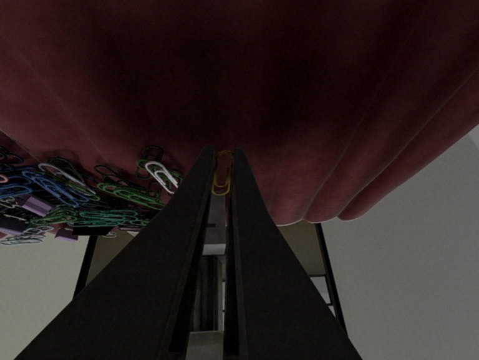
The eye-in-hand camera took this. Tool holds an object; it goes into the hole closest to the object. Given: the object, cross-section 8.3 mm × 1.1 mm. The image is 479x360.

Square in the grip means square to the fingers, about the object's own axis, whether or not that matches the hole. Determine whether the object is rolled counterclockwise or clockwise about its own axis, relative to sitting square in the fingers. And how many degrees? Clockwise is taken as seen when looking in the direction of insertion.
Counterclockwise, 10 degrees
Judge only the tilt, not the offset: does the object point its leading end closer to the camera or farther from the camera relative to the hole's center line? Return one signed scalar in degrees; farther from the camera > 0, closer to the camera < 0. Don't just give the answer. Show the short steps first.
Leading end at (220, 194)
20 mm back along its center line: (222, 167)
If it were straight, that would be at (221, 170)
The difference has a component of 3.2 px farther from the camera
At about 2.2 px/mm, that's 3.2 / 2.2 = 1.5 mm
Its rear end leans asin(1.5 / 20) = 4° that way, so its leading end points closer to the camera
So: -4
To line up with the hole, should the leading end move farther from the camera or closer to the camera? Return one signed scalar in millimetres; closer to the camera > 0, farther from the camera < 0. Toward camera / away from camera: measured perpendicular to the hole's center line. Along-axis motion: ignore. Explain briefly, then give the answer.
Leading end at (220, 194), hole at (207, 225)
Gap along the axis ≈ 29.0 mm
Pushed straight in, it lands at (218, 218)
Its miss has a component of 6.8 px farther from the camera
Scale that way ≈ 1.73 px/mm
Offset = 6.8 / 1.73 = 3.9 mm
So: 3.9
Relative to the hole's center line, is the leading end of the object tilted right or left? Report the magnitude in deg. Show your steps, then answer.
Leading end at (220, 194)
20 mm back along its center line: (222, 167)
If it were straight, that would be at (221, 170)
The difference has a component of 1.0 px right
At about 2.63 px/mm, that's 1.0 / 2.63 = 0.4 mm
Its rear end leans asin(0.4 / 20) = 1° that way, so its leading end points left
So: Left, 1 degree
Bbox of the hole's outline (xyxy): [198, 223, 216, 227]
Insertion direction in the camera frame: [-0.10, 0.51, 0.85]
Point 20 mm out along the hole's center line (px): (206, 210)
